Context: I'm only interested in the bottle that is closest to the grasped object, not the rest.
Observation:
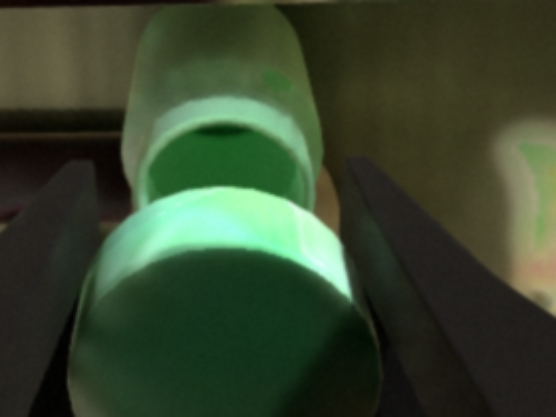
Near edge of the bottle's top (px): [221, 115]
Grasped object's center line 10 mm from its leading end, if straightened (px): [223, 379]
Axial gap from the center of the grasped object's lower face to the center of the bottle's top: 30 mm
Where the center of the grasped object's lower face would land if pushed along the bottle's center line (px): [218, 166]

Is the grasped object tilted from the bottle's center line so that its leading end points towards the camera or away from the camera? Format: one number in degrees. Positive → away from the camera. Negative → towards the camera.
1
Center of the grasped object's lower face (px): [221, 310]
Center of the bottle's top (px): [223, 200]

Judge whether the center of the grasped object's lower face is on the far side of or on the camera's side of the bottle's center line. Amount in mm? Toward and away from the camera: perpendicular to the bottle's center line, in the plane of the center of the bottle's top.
5 mm to the camera's side
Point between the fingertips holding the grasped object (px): [218, 198]
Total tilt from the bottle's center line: 1°
